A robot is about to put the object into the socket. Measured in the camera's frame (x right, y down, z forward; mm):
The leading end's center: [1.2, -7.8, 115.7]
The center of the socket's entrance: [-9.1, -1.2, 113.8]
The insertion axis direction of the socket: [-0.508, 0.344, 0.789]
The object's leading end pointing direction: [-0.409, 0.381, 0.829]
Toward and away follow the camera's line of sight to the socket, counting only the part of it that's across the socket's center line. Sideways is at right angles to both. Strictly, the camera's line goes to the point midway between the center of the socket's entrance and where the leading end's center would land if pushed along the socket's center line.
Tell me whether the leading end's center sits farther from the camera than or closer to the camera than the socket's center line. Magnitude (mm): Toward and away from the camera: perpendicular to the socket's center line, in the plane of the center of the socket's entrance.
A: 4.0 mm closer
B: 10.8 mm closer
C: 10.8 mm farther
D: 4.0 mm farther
C
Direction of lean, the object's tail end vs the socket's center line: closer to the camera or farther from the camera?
closer
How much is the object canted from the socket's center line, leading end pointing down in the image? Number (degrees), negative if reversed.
+5
